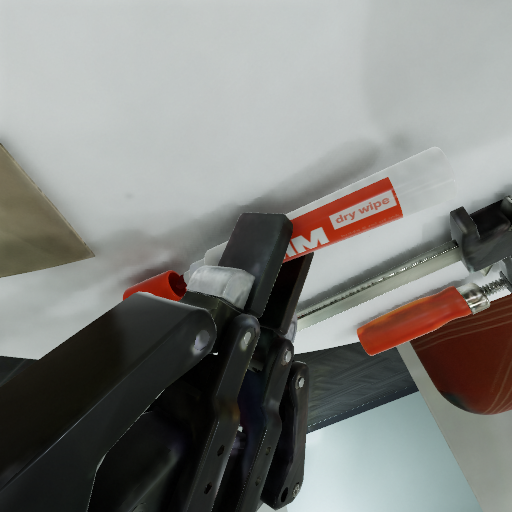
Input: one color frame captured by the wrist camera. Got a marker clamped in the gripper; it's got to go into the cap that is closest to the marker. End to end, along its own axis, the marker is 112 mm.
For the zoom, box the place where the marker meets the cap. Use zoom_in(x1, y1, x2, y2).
zoom_in(110, 240, 210, 340)
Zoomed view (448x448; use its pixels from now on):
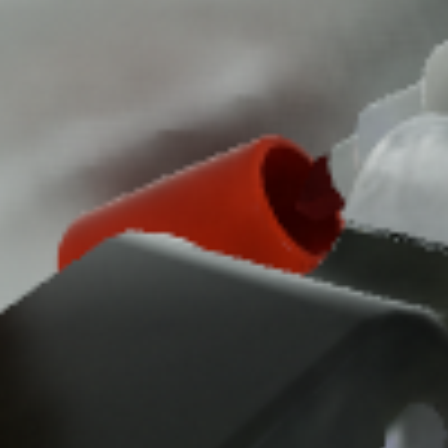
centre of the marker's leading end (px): (306, 201)
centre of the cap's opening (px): (301, 200)
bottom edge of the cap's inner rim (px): (329, 253)
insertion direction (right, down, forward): [-0.86, 0.44, 0.25]
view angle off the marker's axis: 55°
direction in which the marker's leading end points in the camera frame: [-0.87, 0.36, 0.34]
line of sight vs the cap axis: 61°
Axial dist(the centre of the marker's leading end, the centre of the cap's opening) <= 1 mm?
yes
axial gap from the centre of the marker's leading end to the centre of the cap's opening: 0 mm
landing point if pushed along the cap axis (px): (302, 203)
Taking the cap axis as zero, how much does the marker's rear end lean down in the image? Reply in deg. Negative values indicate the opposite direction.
4
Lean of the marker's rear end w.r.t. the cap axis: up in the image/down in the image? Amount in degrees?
down, 4°
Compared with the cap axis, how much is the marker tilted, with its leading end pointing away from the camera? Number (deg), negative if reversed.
6
